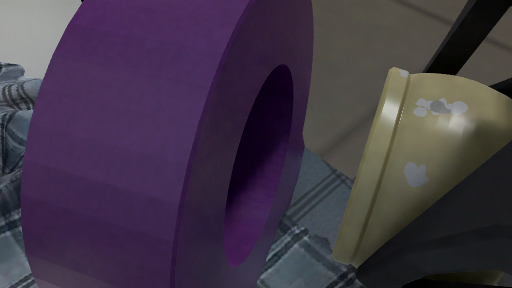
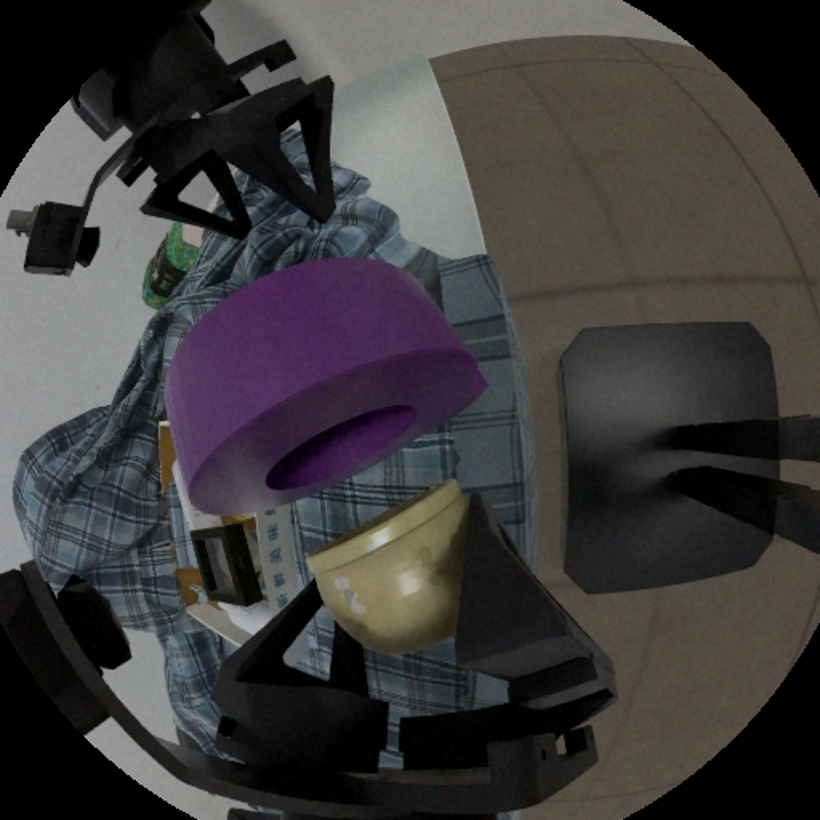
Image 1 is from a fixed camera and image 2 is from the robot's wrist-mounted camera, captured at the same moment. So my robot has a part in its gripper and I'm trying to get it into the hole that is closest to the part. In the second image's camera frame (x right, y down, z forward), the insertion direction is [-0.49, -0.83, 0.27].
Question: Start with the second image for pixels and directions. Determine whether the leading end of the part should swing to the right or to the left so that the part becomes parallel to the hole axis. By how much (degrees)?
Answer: 1° right
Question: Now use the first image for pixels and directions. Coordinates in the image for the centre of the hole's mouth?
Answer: (263, 165)
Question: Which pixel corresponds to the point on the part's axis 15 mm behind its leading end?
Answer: (401, 176)
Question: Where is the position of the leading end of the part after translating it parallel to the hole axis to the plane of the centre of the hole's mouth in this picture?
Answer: (268, 141)
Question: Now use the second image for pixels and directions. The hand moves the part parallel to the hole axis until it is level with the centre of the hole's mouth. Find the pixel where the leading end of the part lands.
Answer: (341, 446)
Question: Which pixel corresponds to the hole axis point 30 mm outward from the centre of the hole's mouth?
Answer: (373, 509)
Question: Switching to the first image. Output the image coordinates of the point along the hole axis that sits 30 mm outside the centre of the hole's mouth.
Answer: (341, 185)
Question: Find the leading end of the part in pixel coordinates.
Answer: (359, 163)
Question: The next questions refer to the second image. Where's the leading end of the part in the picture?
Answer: (379, 518)
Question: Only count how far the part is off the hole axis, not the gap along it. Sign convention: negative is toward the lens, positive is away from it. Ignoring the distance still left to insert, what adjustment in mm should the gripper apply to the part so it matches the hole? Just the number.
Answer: 9.9
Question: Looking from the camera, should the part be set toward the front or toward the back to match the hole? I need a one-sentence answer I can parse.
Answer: It should be set toward the back.
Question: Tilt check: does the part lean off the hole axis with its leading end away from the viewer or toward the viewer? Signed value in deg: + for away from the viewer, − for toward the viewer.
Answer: -4
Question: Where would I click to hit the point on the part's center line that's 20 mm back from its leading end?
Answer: (403, 559)
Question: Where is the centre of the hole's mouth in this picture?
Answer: (343, 452)
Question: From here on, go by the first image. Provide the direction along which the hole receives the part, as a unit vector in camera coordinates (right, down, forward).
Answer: [-0.94, -0.23, 0.26]
